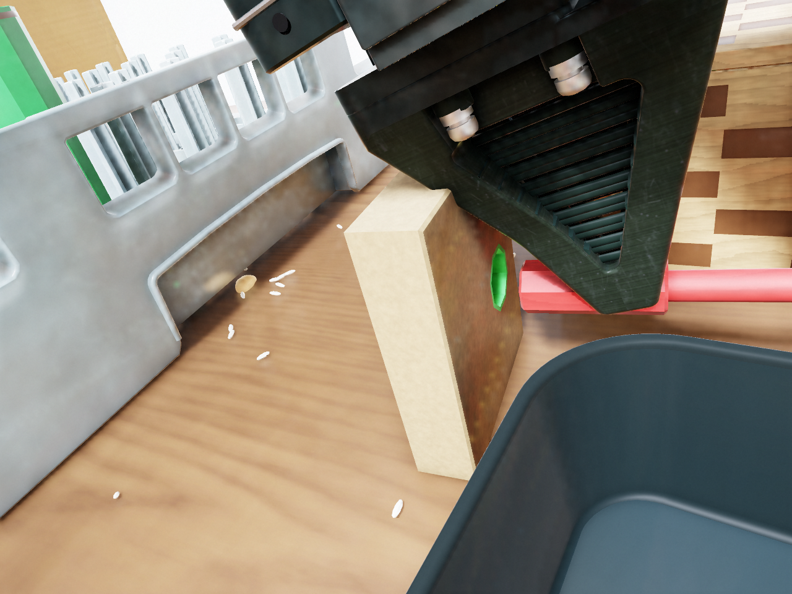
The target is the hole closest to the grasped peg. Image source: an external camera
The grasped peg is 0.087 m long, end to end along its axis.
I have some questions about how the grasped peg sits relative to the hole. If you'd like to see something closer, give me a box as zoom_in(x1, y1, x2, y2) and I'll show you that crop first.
zoom_in(420, 150, 720, 450)
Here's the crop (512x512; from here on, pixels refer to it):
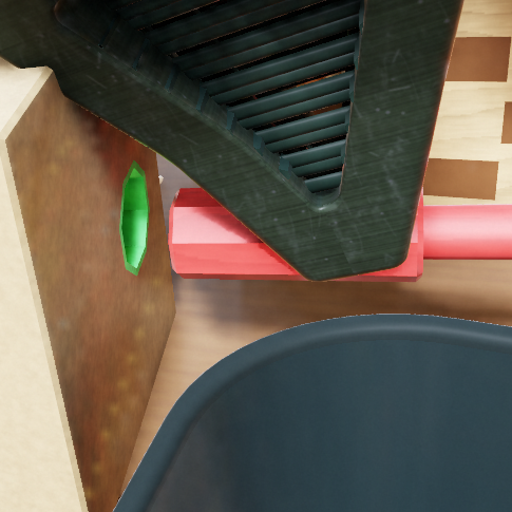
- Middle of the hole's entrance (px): [135, 218]
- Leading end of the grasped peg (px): [177, 233]
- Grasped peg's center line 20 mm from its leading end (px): [306, 233]
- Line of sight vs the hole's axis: 75 degrees
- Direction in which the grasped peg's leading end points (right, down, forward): [-0.90, 0.00, 0.43]
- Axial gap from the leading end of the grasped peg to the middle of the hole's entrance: 0.72 cm
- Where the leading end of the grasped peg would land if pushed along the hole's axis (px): [134, 233]

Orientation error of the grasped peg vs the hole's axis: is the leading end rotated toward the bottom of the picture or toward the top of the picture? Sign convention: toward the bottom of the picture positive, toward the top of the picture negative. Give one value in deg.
1
